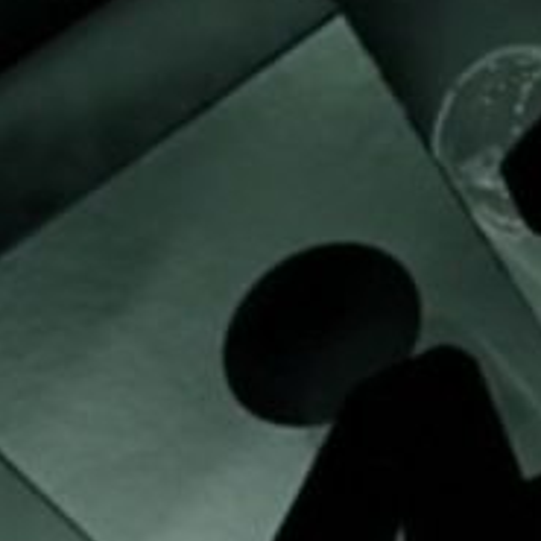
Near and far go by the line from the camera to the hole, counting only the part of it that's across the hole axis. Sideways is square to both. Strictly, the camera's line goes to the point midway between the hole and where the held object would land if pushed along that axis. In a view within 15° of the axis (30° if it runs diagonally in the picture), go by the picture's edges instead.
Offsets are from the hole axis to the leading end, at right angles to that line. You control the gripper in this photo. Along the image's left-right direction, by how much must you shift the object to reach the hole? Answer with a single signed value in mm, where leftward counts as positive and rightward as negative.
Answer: +2.9 mm

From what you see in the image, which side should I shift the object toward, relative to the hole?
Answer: The left

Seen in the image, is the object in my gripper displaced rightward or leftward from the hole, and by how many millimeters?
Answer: Rightward, 2.9 mm

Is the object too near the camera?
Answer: Yes

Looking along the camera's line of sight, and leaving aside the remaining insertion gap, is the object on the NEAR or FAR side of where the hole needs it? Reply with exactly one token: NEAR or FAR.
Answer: NEAR
